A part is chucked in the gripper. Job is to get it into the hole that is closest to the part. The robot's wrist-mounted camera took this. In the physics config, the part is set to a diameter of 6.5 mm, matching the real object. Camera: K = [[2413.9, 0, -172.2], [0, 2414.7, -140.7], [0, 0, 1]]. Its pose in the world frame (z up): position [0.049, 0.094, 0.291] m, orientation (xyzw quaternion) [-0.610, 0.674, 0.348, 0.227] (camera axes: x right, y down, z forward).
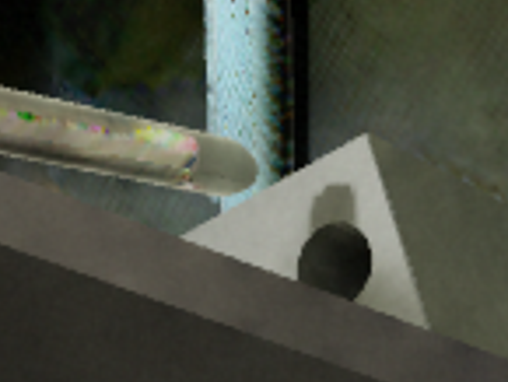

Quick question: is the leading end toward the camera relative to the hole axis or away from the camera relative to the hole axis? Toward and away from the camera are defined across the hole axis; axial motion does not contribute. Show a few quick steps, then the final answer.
Leading end at x=241, y=170, hole at x=334, y=265
Gap along the axis ≈ 18.9 mm
Pushed straight in, it lands at x=336, y=216
Its miss has a component of 17.4 px away from the camera
Scale that way ≈ 7.01 px/mm
Offset = 17.4 / 7.01 = 2.5 mm
Answer: Away
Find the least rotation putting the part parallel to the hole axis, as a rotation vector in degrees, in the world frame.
[-2, 9, 1]
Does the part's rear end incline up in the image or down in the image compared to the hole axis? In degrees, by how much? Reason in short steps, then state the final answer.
Leading end at x=241, y=170
30 mm back along its center line: x=72, y=135
If it were straight, that would be at x=71, y=90
The difference has a component of 40.4 px down in the image
At about 9.59 px/mm, that's 40.4 / 9.59 = 4.2 mm
Its rear end leans asin(4.2 / 30) = 8° that way, so its leading end points up in the image
Answer: 8° down
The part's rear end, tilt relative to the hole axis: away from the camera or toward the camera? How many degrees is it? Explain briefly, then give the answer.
If it were straight, the part would be seen about 40° from end-on
It's seen about 36° from end-on
Its rear end leans 40 - 36 = 4° toward the camera, so its leading end points away from the camera
Answer: 4° toward
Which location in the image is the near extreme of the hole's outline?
x=368, y=281
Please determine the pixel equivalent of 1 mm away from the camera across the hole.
7.1
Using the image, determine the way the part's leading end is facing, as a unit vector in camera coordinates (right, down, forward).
[0.70, 0.21, 0.68]
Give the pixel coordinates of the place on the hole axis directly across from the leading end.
x=237, y=221
